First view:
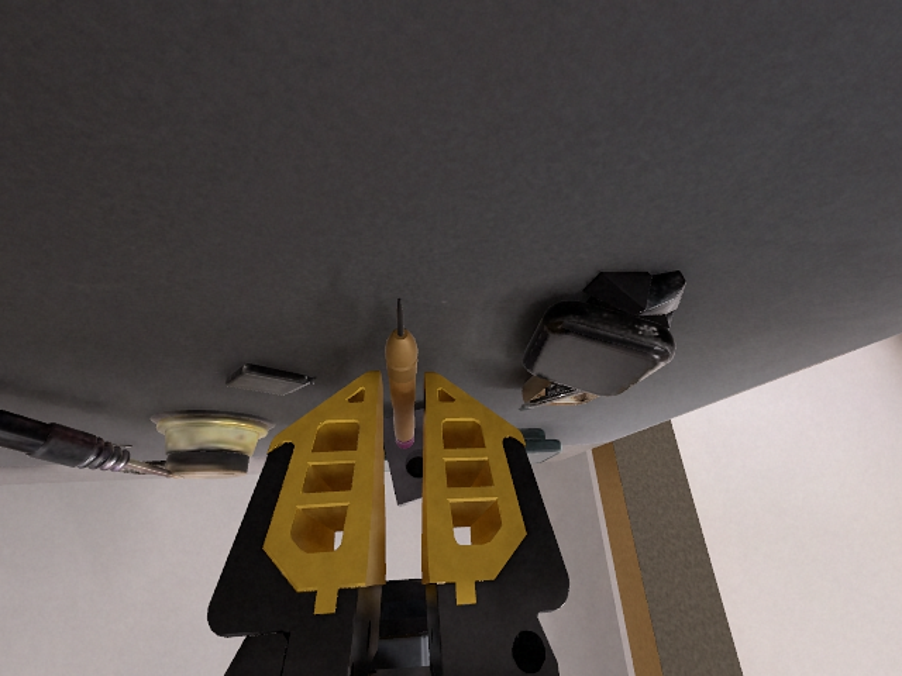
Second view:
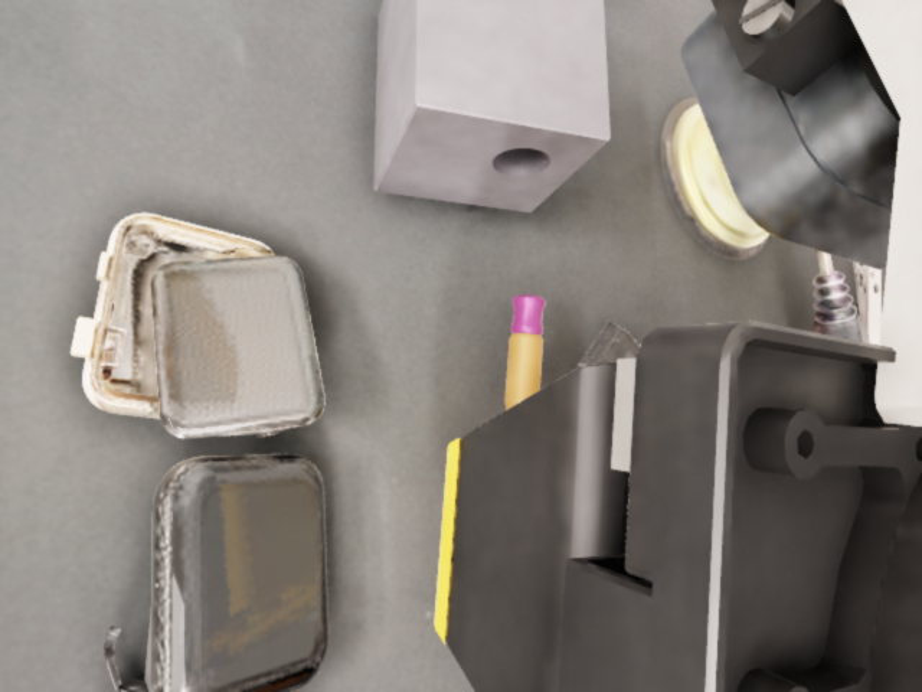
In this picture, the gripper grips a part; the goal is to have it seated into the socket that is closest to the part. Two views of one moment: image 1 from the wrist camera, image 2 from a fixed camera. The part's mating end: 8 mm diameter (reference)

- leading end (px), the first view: (404, 440)
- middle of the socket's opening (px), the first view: (419, 463)
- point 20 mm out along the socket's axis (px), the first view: (420, 458)
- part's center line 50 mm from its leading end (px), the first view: (402, 389)
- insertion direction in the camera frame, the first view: [-0.10, 0.41, 0.91]
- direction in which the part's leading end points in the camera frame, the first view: [-0.09, 0.54, 0.83]
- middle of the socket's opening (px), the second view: (521, 162)
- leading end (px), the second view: (529, 297)
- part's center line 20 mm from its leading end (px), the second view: (523, 381)
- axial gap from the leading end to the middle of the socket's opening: 30 mm
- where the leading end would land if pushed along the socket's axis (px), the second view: (526, 179)
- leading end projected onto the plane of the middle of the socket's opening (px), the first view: (405, 450)
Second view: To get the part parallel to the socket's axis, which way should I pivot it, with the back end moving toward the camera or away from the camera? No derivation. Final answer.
toward
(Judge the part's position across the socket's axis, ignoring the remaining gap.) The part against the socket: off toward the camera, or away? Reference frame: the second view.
away
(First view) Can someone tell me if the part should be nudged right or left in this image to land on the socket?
It should be nudged right.
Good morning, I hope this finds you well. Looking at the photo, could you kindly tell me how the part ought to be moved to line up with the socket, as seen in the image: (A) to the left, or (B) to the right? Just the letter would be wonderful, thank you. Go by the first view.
B
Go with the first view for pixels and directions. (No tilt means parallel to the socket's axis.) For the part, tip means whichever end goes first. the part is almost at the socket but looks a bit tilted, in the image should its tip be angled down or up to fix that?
its tip should be angled up.
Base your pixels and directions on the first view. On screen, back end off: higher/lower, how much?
Higher, 9°
